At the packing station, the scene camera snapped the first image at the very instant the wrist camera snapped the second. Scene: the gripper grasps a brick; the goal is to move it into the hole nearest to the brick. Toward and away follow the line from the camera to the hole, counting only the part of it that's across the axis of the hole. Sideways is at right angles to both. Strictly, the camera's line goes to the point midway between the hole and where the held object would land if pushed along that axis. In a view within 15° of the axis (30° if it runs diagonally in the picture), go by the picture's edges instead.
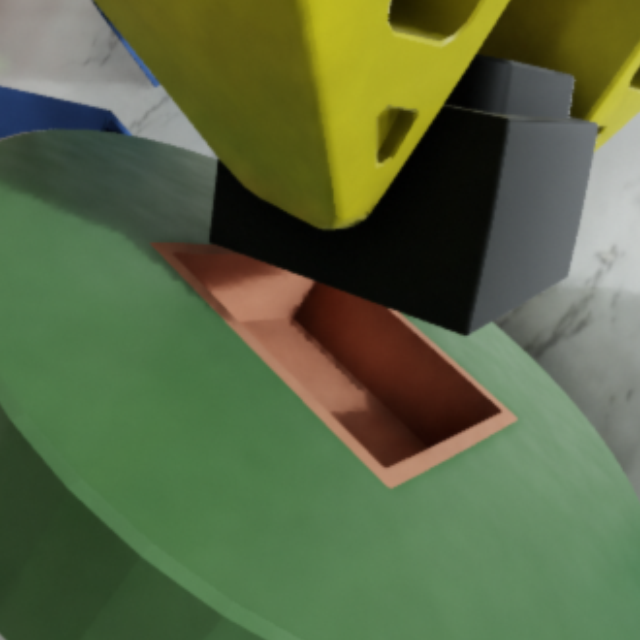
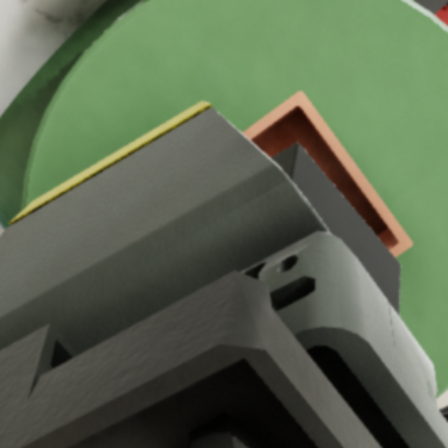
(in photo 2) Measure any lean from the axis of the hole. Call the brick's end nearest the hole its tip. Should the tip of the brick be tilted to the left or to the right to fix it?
The tip should be tilted to the left.
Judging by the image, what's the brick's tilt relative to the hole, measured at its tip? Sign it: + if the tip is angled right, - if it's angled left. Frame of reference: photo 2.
15°
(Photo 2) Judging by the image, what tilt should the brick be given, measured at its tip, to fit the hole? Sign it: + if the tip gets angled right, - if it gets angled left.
-15°
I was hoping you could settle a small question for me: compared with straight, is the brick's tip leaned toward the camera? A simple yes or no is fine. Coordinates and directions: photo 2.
Yes
